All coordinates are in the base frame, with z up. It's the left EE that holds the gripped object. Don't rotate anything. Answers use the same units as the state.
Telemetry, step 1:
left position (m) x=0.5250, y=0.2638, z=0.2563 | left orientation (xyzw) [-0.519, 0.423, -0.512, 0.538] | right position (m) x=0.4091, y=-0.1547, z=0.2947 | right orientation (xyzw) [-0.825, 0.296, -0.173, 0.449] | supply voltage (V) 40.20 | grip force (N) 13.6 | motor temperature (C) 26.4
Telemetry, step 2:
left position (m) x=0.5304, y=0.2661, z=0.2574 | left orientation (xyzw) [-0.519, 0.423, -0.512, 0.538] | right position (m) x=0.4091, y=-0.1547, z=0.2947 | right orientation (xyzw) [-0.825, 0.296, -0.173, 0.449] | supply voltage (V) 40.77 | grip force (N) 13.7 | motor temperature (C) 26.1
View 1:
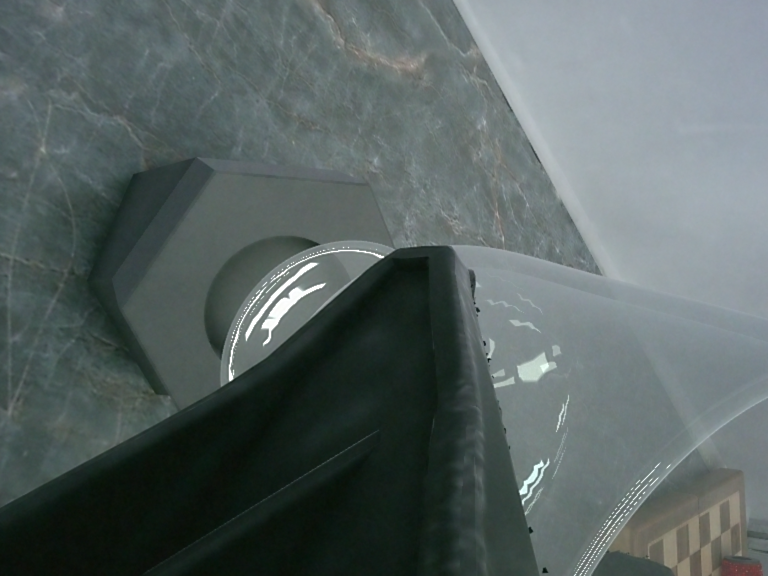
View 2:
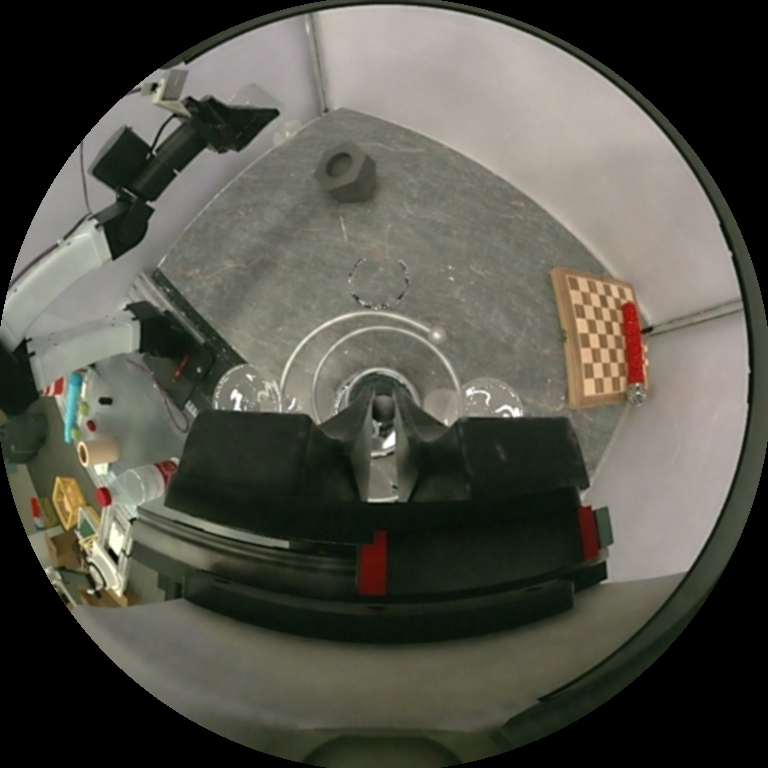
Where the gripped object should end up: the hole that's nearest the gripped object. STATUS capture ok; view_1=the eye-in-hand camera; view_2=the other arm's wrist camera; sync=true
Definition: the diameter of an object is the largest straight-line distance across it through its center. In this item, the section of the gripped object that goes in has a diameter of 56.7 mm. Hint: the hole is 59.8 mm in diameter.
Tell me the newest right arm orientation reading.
[-0.825, 0.296, -0.173, 0.449]
